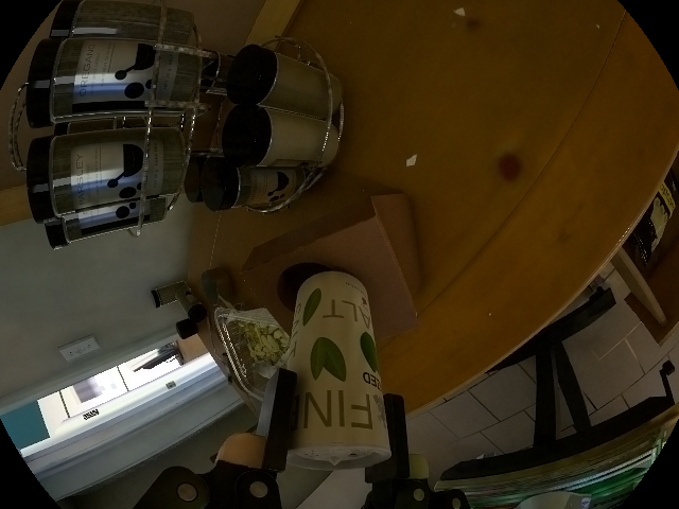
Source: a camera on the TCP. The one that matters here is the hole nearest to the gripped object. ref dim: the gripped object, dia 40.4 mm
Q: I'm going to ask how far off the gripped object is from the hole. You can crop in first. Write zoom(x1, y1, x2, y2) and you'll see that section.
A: zoom(160, 149, 520, 509)
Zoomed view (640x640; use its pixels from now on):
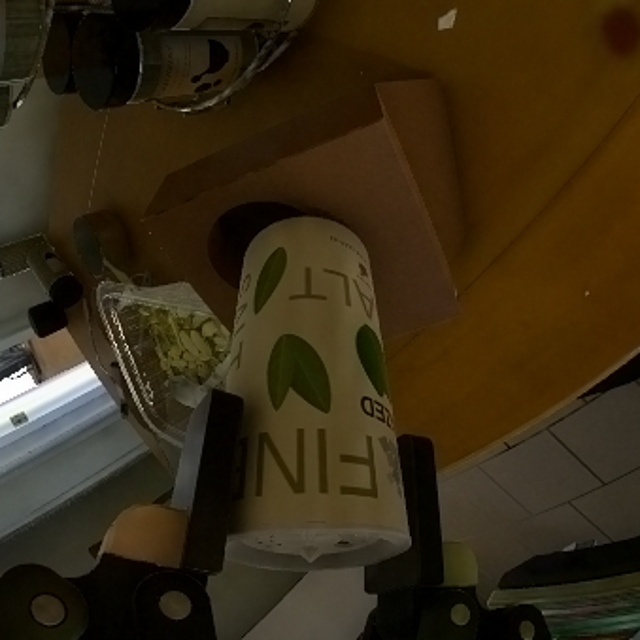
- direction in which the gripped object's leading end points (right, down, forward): [-0.03, -0.52, 0.85]

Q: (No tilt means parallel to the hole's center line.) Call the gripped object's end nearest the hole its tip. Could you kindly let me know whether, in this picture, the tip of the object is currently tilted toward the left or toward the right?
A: The tip is tilted toward the left.

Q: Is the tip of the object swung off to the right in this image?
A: No.
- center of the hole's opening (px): (268, 254)
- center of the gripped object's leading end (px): (306, 263)
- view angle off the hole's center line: 39 degrees
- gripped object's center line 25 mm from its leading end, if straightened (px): (302, 319)
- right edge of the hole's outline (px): (330, 261)
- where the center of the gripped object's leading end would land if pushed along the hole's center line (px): (306, 257)
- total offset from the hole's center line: 1.28 cm
